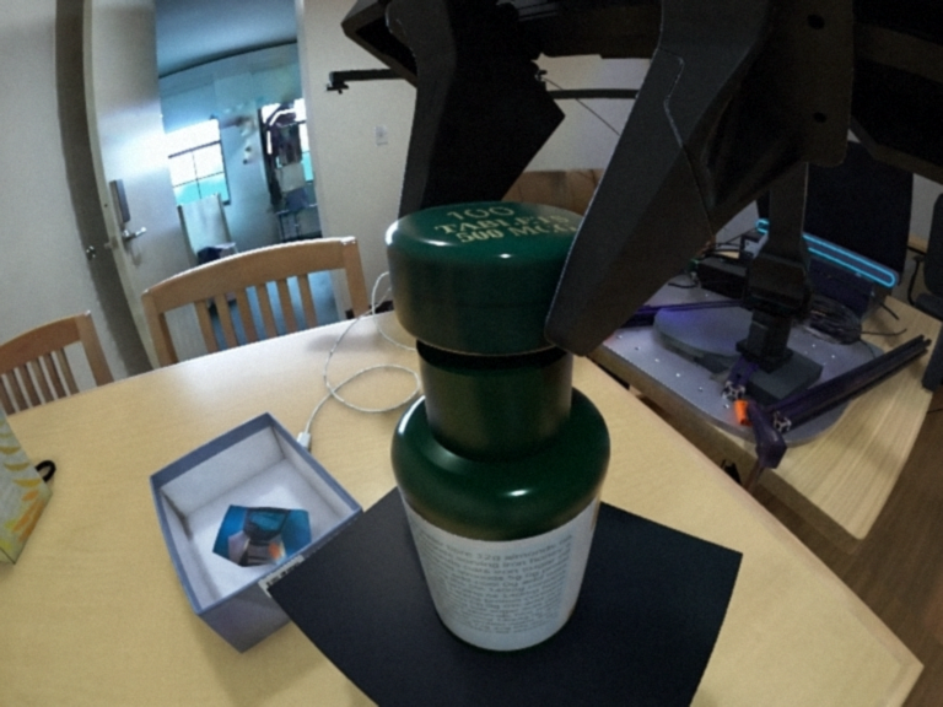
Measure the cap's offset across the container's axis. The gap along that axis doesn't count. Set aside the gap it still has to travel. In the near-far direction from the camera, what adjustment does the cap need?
Move it nearer the camera.
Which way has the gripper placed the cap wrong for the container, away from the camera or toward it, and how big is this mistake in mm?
Away from the camera, 4.8 mm.
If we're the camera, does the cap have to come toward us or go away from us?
toward us
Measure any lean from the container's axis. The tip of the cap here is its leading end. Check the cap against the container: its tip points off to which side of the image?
Left
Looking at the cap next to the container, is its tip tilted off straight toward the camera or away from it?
Its tip is tilted off away from the camera.
